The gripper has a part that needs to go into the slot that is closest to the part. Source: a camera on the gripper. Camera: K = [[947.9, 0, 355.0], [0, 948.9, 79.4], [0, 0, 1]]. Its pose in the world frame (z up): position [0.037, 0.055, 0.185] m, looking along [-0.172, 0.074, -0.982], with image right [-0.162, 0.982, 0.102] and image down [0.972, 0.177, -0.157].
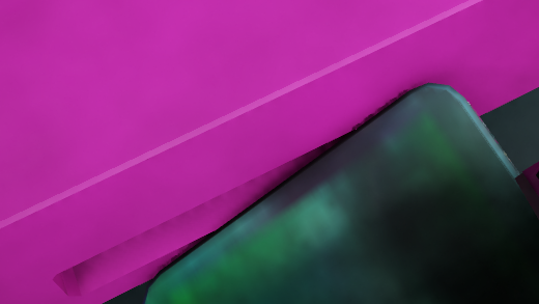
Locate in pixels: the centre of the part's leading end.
(290, 185)
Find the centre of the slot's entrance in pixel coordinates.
(250, 197)
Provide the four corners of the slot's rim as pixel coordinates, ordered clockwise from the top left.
(50, 277), (424, 95), (428, 125), (72, 300)
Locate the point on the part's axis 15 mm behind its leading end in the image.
(347, 284)
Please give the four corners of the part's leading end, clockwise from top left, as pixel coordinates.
(137, 285), (430, 73), (442, 86), (162, 288)
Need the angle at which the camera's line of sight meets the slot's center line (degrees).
60°
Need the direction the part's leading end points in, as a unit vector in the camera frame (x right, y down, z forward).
[-0.50, -0.76, 0.41]
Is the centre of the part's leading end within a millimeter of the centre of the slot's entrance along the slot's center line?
Yes
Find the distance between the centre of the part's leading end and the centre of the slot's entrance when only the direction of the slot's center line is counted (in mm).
0.5 mm
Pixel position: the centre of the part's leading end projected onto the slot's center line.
(251, 200)
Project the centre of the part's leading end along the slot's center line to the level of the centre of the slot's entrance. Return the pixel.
(288, 182)
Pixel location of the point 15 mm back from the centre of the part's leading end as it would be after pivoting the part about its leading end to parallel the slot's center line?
(339, 281)
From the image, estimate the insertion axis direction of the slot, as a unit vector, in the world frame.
[-0.71, -0.51, -0.48]
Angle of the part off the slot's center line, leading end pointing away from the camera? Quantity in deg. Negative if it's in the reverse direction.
-9
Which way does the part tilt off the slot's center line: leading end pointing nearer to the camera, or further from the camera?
Nearer
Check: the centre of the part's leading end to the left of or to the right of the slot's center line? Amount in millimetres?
Right, 5.2 mm
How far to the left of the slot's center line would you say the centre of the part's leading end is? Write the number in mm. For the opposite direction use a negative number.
-5.2
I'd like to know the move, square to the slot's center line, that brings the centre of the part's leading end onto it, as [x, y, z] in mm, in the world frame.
[2.7, -4.5, 0.9]
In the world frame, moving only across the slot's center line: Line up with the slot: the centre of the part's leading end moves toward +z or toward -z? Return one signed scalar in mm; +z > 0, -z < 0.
0.9
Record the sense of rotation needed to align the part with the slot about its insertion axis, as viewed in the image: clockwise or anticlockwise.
clockwise
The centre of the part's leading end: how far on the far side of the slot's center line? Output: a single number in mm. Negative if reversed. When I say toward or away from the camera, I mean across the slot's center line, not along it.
1.2
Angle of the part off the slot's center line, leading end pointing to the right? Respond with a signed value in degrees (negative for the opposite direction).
-3
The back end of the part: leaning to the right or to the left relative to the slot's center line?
Right
